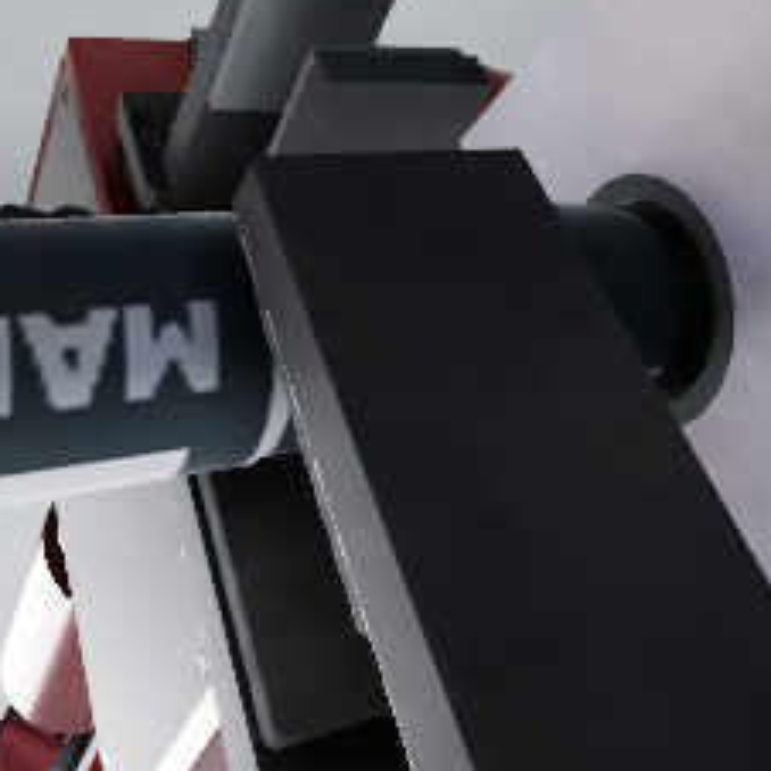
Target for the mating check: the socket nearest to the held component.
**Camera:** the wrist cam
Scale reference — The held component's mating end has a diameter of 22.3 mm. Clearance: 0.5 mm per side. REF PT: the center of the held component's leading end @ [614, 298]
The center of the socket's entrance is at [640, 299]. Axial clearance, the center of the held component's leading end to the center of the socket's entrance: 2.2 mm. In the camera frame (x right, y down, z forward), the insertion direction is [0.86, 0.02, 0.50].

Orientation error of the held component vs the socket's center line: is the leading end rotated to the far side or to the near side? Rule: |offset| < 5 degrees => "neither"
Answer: neither
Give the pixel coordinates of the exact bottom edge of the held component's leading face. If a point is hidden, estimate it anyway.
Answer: [627, 393]
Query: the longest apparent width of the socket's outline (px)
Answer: 207
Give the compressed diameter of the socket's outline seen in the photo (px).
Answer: 134
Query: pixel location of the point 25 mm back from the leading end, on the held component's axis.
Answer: [432, 316]
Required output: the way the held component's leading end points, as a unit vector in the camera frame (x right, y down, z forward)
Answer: [0.86, 0.02, 0.52]
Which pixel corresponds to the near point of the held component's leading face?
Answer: [679, 291]
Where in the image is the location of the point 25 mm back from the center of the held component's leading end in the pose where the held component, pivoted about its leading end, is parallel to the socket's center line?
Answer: [430, 315]
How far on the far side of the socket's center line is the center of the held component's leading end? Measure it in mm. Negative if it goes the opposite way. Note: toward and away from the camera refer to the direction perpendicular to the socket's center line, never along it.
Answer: 2.0
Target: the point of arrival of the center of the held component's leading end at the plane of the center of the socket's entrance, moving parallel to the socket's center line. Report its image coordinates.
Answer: [629, 296]
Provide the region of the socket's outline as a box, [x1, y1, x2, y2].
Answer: [578, 198, 713, 403]
